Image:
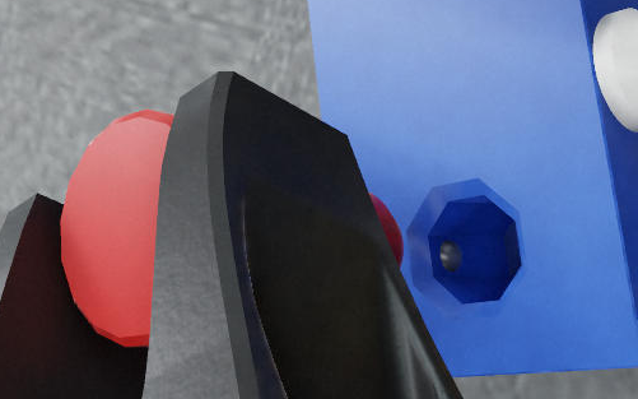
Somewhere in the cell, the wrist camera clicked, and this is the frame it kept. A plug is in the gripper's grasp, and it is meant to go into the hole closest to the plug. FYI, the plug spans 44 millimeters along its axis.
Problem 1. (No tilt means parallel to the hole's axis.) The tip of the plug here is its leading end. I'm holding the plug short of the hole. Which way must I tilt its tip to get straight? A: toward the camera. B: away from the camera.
A
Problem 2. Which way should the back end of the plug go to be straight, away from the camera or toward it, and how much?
Away from the camera, 4 degrees.
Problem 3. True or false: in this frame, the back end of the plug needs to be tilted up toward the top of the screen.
False
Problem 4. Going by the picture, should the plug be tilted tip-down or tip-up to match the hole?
tip-up
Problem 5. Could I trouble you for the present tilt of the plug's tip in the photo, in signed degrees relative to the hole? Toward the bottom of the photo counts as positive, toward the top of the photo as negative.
+3°
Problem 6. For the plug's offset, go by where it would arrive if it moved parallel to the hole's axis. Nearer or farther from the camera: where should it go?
farther
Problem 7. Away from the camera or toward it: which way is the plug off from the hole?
toward
